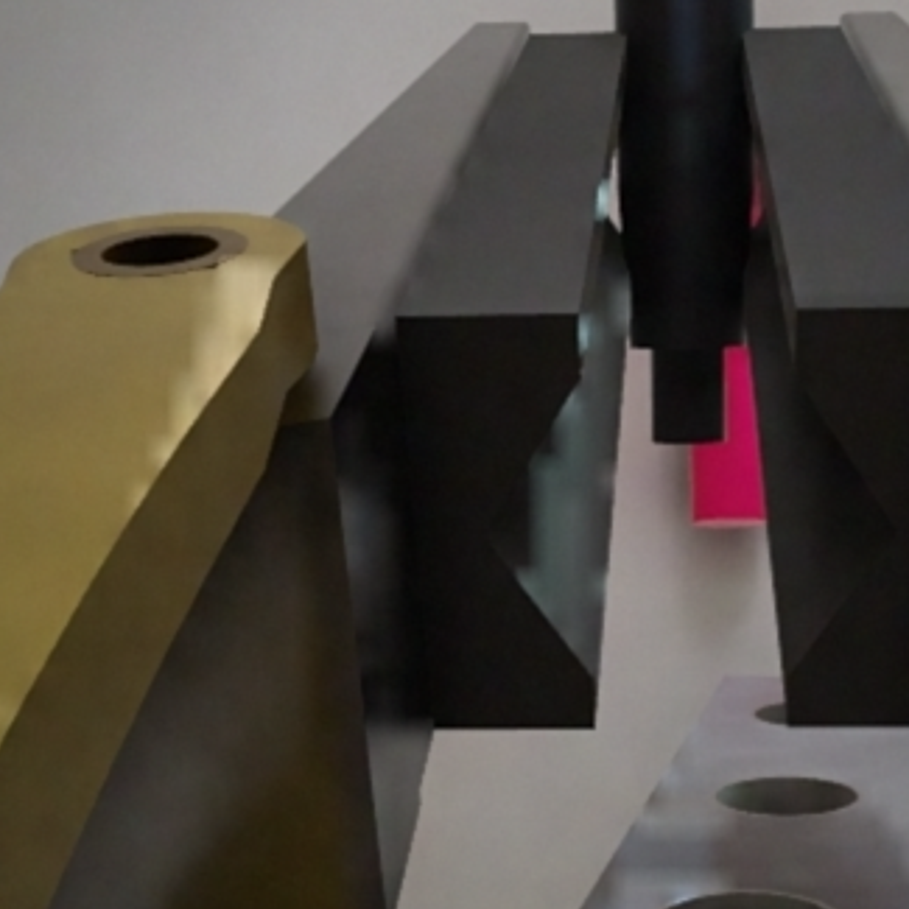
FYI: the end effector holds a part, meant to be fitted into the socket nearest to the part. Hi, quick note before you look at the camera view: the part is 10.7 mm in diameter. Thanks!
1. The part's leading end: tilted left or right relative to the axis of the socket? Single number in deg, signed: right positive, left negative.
-1

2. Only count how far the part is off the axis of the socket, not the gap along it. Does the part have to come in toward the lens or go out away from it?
out

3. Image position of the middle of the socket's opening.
[786, 795]

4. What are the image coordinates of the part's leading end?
[688, 441]

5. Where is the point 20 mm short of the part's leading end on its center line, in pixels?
[685, 186]

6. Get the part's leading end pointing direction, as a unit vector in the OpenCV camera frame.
[0.02, 0.99, 0.15]

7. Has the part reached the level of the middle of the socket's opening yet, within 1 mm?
No

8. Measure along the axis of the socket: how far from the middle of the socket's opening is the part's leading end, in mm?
31.1 mm

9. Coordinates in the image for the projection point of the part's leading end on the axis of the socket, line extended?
[780, 434]

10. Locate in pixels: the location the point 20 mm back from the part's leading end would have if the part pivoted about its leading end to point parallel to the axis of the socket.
[682, 187]

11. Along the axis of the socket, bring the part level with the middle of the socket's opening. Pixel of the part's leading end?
[697, 818]
